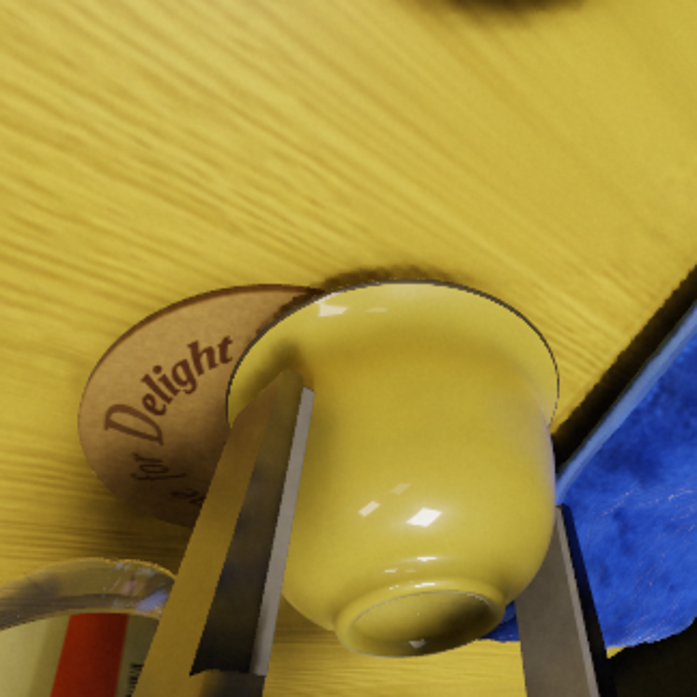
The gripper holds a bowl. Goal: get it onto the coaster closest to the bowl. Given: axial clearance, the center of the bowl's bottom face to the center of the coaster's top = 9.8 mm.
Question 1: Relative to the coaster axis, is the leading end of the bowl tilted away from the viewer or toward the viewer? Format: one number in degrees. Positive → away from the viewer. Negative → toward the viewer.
-1
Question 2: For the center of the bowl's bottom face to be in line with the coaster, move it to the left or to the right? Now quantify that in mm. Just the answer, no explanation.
34.4 mm left
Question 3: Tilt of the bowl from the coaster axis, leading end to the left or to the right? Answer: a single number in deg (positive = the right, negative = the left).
9
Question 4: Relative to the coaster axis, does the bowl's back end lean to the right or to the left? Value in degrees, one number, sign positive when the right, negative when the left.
-9
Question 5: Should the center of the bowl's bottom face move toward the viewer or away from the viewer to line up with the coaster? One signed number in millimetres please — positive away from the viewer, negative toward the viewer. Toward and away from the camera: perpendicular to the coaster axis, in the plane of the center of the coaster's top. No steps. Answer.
6.5
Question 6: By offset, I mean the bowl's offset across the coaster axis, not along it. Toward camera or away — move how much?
6.5 mm away from the camera.
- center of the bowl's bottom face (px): [399, 417]
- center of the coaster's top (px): [276, 435]
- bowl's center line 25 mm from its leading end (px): [408, 493]
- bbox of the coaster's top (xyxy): [77, 293, 433, 533]
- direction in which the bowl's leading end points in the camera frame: [-0.14, -0.66, 0.74]
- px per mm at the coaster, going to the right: 3.6
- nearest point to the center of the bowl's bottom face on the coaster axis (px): [278, 461]
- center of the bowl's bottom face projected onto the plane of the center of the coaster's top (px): [391, 394]
